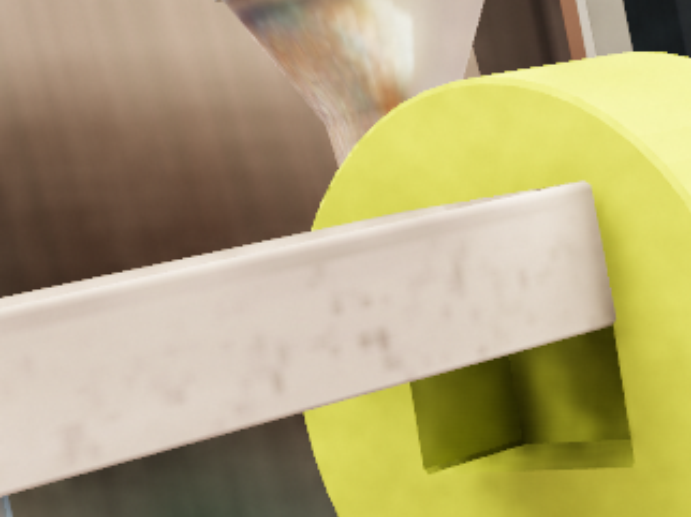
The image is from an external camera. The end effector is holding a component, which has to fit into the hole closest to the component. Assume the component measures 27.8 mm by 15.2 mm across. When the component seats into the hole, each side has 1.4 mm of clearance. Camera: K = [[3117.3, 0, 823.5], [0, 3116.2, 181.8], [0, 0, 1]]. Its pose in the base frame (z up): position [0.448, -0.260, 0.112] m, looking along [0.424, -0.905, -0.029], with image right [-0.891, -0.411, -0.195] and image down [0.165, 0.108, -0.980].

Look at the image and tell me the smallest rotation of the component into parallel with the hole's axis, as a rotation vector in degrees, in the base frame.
[0, 0, -1]
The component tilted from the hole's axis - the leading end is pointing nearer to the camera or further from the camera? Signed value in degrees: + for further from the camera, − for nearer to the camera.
1
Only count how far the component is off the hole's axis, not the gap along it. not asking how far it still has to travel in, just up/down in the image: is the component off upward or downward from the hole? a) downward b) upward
b
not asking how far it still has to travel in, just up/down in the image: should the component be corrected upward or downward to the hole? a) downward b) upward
a
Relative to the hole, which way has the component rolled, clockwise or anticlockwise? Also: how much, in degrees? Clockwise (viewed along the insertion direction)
Anticlockwise, 3 degrees
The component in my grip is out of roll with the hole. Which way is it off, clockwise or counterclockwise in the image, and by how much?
Counterclockwise, by 3°.
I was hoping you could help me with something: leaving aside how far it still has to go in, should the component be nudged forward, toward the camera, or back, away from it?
back
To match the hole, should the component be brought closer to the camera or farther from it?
Farther
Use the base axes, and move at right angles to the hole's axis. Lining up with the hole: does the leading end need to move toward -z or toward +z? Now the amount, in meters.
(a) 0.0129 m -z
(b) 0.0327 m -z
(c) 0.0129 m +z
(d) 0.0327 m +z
a
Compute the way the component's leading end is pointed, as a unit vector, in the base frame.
[-0.19, -0.98, 0.00]
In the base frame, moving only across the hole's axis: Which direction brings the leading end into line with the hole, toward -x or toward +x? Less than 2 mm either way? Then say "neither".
+x
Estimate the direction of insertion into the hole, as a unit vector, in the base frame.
[-0.21, -0.98, 0.00]
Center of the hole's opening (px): [514, 388]
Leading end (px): [505, 267]
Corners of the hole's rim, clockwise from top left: [398, 313], [609, 296], [635, 467], [424, 474]
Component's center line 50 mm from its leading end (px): [150, 354]
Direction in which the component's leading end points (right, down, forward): [0.58, -0.14, 0.81]
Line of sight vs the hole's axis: 44 degrees
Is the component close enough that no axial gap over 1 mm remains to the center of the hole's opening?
Yes
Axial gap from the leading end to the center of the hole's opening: 0.0003 m
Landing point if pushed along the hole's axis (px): [507, 266]
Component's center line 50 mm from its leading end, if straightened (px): [144, 354]
